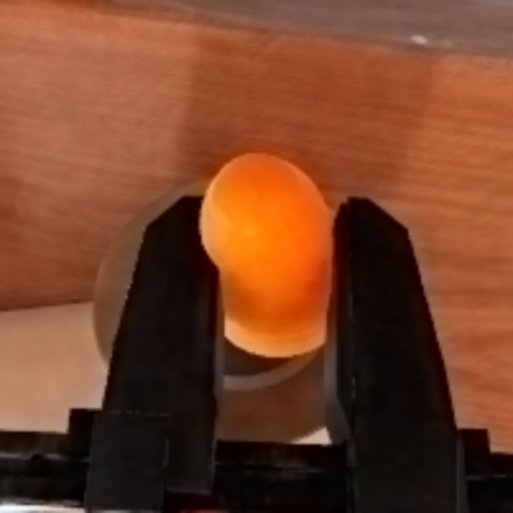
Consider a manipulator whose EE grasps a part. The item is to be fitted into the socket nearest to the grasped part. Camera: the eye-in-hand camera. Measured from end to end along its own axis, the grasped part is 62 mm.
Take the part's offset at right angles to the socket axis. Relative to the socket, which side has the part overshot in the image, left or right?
Right
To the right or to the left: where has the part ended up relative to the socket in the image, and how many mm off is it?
To the right, 8.6 mm
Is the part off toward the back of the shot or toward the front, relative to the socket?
Toward the front
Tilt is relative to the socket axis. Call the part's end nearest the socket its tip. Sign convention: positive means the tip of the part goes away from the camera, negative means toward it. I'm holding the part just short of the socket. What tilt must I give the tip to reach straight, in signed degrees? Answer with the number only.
-9
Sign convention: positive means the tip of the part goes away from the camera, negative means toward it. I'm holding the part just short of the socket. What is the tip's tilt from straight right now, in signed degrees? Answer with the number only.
9
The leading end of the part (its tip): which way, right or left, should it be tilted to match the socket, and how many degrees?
Left, 8°
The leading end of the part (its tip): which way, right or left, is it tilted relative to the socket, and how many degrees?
Right, 8°
